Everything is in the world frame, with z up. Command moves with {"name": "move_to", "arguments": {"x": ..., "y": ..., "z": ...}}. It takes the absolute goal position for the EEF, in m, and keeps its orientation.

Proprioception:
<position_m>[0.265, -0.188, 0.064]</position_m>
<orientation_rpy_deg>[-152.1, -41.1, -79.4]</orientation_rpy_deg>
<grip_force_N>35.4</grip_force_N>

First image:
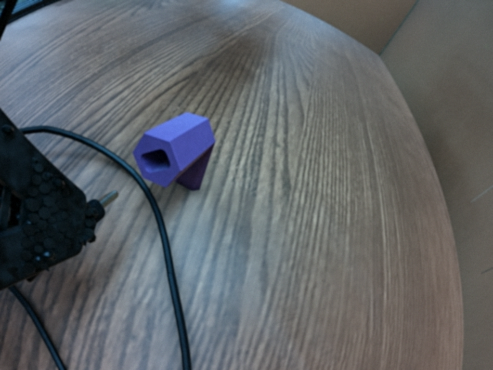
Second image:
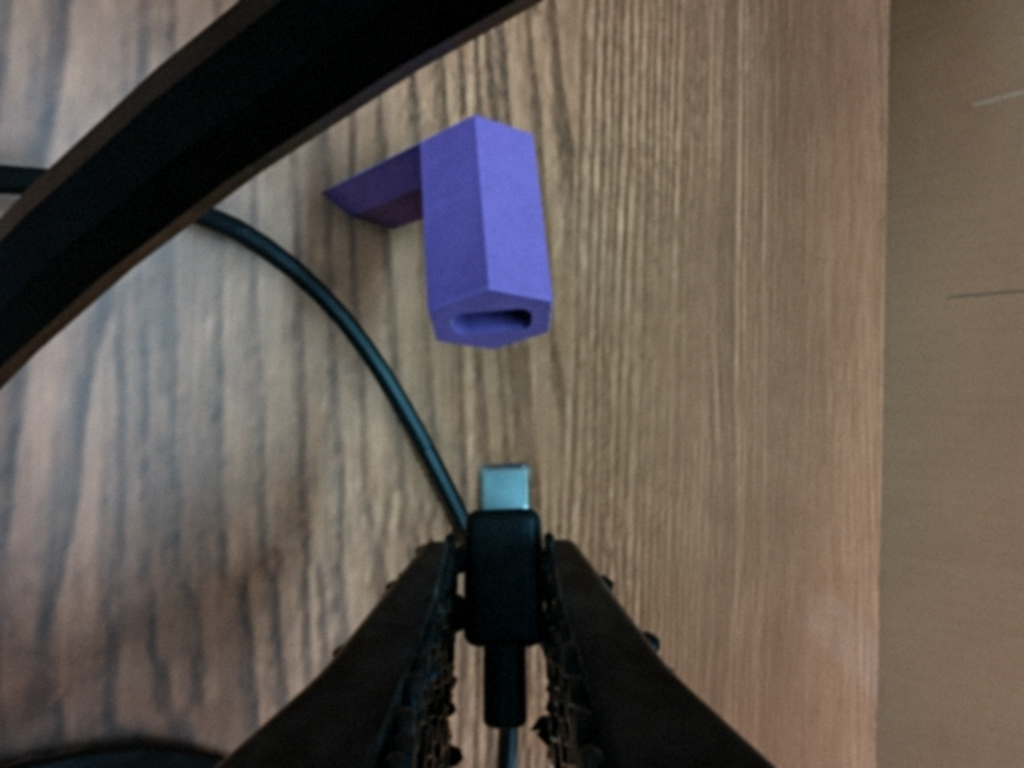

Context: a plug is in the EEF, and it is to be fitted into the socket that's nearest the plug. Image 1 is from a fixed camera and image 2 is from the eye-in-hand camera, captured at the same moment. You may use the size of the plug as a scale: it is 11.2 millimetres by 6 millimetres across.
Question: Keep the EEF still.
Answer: {"name": "move_to", "arguments": {"x": 0.265, "y": -0.188, "z": 0.064}}
